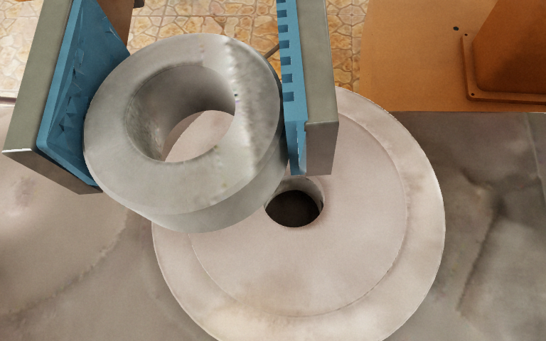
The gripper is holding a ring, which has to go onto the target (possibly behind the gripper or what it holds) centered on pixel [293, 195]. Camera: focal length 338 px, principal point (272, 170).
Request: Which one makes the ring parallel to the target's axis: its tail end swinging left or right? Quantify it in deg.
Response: right, 1°
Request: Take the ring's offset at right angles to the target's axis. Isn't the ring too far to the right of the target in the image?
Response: No
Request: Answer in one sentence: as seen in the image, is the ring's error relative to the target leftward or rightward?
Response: Its error is leftward.
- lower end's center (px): (205, 149)
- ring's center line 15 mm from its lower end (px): (185, 118)
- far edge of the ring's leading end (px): (188, 84)
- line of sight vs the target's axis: 19°
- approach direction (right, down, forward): [0.08, 0.39, 0.92]
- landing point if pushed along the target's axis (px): (236, 200)
